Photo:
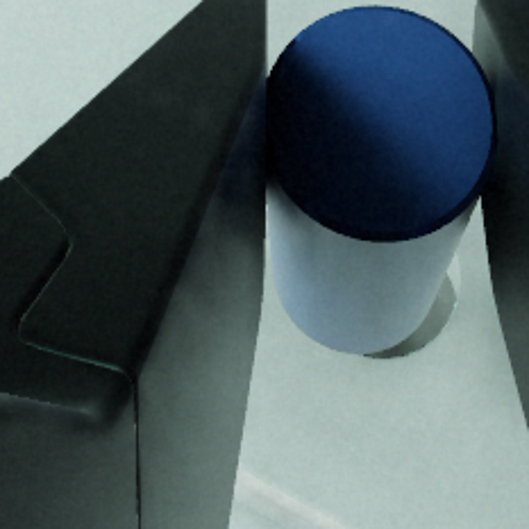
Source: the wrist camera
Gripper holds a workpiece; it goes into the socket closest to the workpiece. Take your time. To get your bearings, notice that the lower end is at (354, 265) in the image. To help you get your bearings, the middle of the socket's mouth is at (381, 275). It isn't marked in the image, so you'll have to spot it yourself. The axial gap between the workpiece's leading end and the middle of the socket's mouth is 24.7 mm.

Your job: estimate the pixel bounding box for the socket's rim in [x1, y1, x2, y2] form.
[305, 199, 458, 357]

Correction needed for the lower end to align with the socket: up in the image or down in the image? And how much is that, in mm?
Up, 5.4 mm

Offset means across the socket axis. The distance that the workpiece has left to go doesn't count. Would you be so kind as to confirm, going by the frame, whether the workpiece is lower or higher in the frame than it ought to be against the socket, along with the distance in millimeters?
Lower, 5.4 mm

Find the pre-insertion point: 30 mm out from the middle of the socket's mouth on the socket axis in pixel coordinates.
(370, 188)

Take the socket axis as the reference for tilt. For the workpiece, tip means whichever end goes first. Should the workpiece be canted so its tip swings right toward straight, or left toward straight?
Right

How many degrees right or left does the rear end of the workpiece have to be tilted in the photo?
4° left.

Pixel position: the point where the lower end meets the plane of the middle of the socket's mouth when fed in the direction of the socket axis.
(366, 328)

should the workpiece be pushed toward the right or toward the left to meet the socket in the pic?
toward the right

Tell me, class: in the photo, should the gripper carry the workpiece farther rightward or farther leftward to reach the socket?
It should carry it farther rightward.

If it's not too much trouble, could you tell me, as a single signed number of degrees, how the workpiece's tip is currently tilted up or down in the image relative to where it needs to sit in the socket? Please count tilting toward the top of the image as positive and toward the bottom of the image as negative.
+4°

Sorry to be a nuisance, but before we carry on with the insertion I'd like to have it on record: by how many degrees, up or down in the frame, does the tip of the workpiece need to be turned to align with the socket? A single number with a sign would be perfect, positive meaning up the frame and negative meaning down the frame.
-4°
